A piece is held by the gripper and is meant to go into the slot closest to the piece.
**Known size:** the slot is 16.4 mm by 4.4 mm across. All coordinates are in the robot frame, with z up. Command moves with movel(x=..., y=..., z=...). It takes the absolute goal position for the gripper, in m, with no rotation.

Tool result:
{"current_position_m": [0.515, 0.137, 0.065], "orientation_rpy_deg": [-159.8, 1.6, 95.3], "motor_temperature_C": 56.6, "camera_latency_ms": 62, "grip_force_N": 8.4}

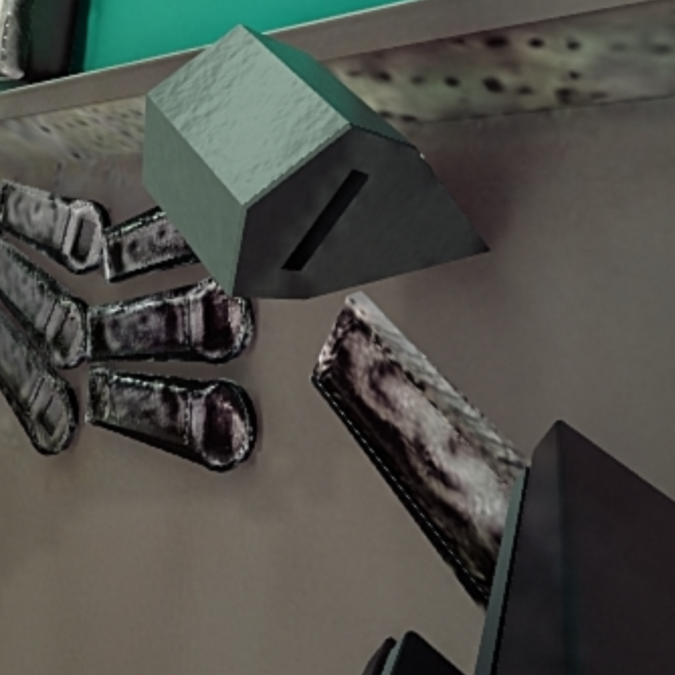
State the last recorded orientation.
[-159.8, 1.6, 95.3]
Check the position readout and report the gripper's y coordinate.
0.137 m
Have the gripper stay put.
movel(x=0.515, y=0.137, z=0.065)
